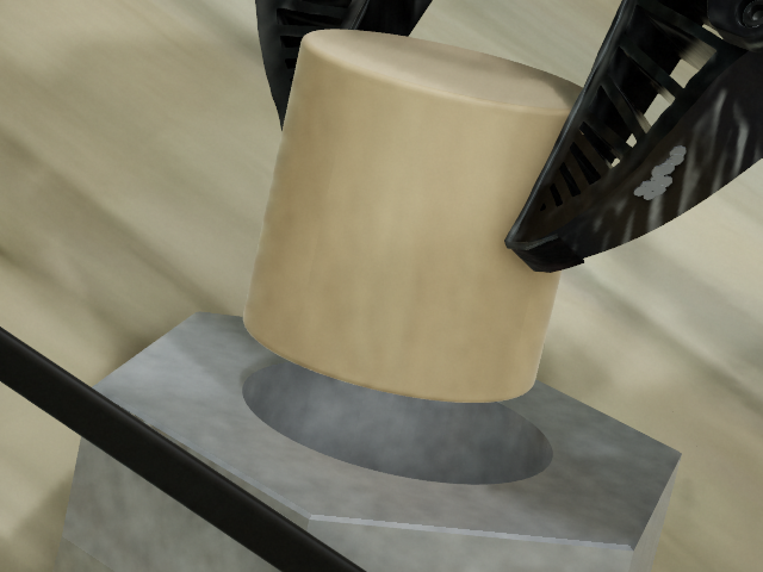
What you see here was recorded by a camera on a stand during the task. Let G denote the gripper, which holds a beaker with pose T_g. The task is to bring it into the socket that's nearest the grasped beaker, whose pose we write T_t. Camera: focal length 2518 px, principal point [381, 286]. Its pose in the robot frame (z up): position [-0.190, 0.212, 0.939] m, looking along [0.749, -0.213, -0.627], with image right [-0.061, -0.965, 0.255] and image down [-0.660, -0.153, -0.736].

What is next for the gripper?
Tilt the beaker's tail end 2° closer to the camera, pivoting on its leading end. Move the beaker 5 mm right and 4 mm closer to the camera. Then guide it straight in.

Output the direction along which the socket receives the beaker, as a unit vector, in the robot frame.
[-0.40, 0.00, -0.92]

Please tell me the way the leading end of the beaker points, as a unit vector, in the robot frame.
[-0.43, 0.01, -0.90]

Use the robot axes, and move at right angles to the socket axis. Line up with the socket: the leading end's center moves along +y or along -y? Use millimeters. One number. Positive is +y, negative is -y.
-4

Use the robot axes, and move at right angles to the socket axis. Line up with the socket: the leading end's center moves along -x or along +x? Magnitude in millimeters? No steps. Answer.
-x, 4 mm

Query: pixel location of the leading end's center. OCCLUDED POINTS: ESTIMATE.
[388, 351]

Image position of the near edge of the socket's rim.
[386, 473]

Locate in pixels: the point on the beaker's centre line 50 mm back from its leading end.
[444, 103]

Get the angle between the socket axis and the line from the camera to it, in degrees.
71°

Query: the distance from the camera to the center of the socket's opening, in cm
48.9 cm

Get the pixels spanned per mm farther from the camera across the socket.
1.7

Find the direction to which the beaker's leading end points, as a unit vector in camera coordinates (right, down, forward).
[-0.21, 0.95, 0.24]

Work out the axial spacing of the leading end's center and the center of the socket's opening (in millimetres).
12 mm

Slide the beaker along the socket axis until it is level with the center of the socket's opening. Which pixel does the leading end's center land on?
[375, 407]
